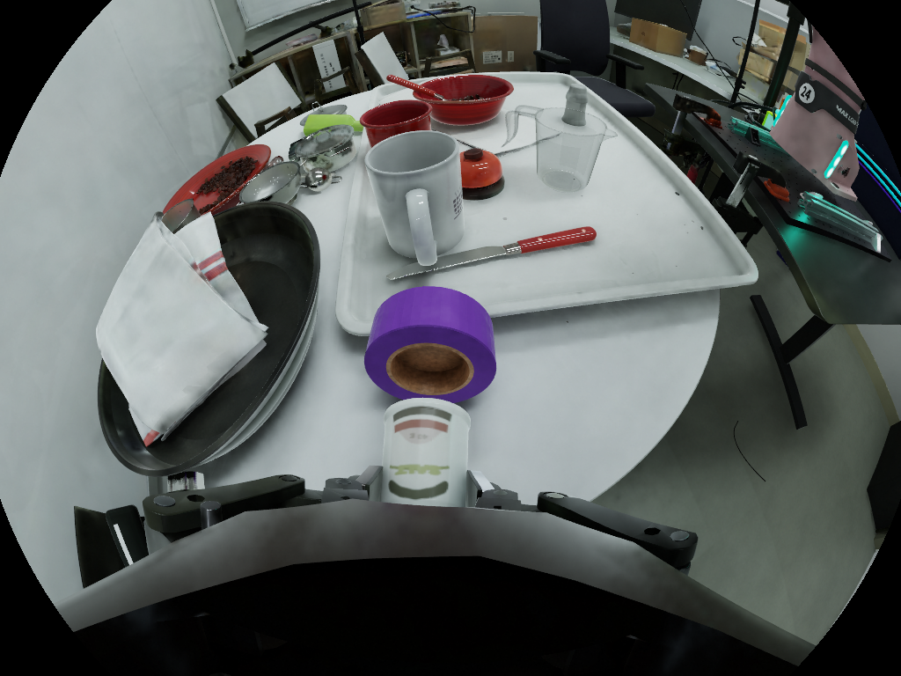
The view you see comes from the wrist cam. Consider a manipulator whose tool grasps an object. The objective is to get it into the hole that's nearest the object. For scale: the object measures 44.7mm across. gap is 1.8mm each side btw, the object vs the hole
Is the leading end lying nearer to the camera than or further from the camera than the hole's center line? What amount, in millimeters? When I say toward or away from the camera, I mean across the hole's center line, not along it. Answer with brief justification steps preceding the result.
Leading end at (427, 419), hole at (429, 371)
Gap along the axis ≈ 38.0 mm
Pushed straight in, it lands at (431, 361)
Its miss has a component of 10.1 px nearer to the camera
Scale that way ≈ 1.0 px/mm
Offset = 10.1 / 1.0 = 10.1 mm
So: nearer, 10.1 mm

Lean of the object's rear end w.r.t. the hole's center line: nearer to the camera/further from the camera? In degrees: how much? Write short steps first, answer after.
Leading end at (427, 419)
30 mm back along its center line: (424, 474)
If it were straight, that would be at (423, 474)
The difference has a component of 0.3 px nearer to the camera
At about 0.64 px/mm, that's 0.3 / 0.64 = 0.5 mm
Its rear end leans asin(0.5 / 30) = 1° that way, so its leading end points further from the camera
So: nearer, 1°

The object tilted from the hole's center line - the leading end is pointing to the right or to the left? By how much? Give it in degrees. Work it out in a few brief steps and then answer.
Leading end at (427, 419)
30 mm back along its center line: (424, 474)
If it were straight, that would be at (423, 474)
The difference has a component of 0.4 px to the right
At about 2.12 px/mm, that's 0.4 / 2.12 = 0.2 mm
Its rear end leans asin(0.2 / 30) = 0° that way
So: 0°
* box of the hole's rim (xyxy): [390, 346, 469, 393]
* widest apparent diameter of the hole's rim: 79 px
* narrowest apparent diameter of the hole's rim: 47 px
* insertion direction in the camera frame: [0.02, -0.74, 0.67]
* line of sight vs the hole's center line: 54°
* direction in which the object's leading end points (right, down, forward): [0.01, -0.73, 0.68]
